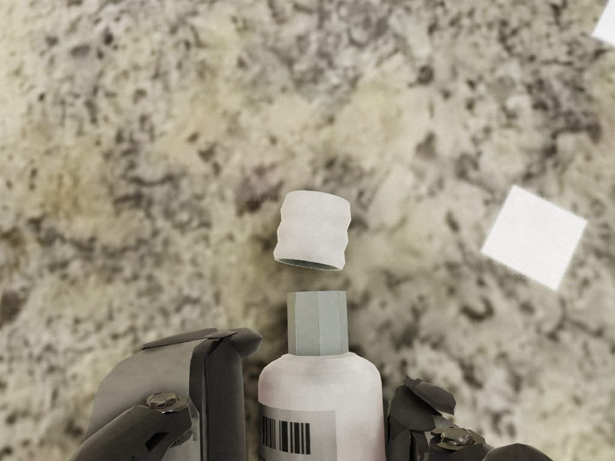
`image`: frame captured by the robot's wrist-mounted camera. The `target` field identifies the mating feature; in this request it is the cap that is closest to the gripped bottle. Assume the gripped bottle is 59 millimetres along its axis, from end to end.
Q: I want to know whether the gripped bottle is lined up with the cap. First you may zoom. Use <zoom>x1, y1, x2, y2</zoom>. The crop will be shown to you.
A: <zoom>180, 151, 490, 461</zoom>
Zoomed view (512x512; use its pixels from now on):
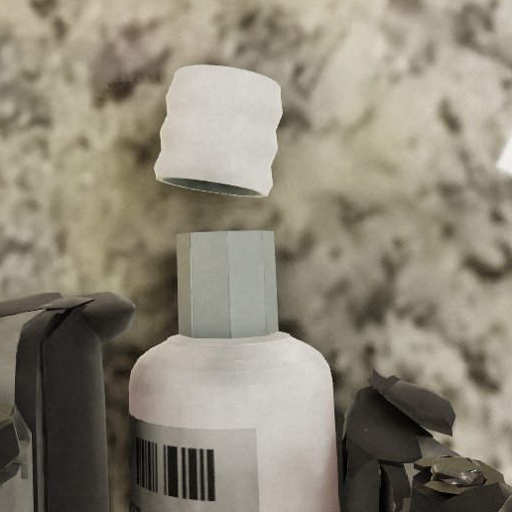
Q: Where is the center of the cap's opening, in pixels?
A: [211, 187]
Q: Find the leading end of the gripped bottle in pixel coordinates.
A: [225, 232]
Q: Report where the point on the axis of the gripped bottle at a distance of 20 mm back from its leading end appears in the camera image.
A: [229, 357]
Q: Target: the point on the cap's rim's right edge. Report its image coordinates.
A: [262, 194]
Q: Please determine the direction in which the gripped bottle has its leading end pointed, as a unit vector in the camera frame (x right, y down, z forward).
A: [-0.03, -0.98, 0.18]
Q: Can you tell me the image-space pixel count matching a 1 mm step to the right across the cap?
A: 5.7
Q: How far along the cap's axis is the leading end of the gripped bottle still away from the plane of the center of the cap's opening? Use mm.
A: 8 mm
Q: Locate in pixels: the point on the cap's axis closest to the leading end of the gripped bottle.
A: [205, 230]
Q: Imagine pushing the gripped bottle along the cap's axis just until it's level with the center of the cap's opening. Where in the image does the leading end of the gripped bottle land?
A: [231, 187]
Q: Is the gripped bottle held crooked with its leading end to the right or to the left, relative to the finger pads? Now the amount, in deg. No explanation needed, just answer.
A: right, 1 degree
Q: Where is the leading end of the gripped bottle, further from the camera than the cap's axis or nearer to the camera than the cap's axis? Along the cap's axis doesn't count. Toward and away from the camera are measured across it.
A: nearer
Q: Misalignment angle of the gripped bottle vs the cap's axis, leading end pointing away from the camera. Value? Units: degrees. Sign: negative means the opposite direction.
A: 0
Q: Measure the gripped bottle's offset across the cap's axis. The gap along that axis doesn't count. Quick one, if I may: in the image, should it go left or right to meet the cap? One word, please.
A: left
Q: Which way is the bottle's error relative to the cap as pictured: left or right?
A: Right
